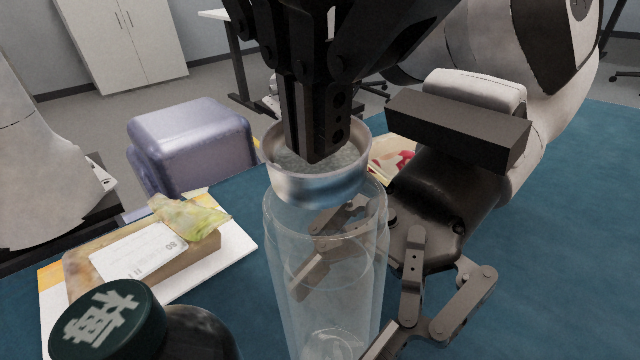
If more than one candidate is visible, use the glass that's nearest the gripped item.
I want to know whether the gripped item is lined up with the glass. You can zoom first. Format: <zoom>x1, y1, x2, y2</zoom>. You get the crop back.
<zoom>190, 90, 410, 310</zoom>
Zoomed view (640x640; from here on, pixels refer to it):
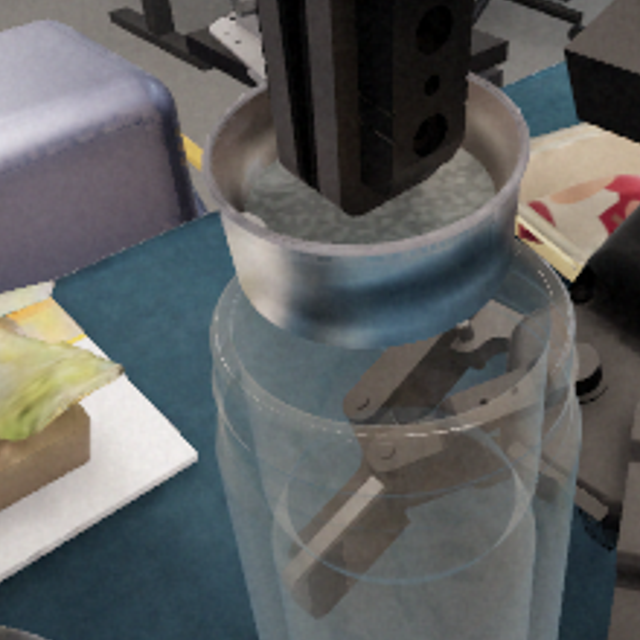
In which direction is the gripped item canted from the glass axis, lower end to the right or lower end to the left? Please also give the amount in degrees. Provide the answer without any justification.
right, 1°
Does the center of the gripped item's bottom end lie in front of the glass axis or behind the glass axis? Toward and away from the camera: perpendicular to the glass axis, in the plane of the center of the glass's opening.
behind
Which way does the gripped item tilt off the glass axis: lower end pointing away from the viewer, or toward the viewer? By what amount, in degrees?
away, 8°
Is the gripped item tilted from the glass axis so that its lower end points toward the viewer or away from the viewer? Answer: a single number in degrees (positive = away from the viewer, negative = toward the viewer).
8
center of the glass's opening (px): x=390, y=306
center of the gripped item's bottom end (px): x=373, y=243
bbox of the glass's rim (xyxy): [232, 219, 550, 423]
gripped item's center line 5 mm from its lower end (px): x=371, y=221
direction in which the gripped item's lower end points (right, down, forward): [0.06, 0.72, 0.69]
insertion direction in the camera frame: [0.05, 0.81, 0.59]
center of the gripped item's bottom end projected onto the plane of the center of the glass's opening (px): x=376, y=280
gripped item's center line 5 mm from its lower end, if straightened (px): x=372, y=219
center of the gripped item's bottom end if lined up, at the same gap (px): x=388, y=269
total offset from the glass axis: 8.0 mm
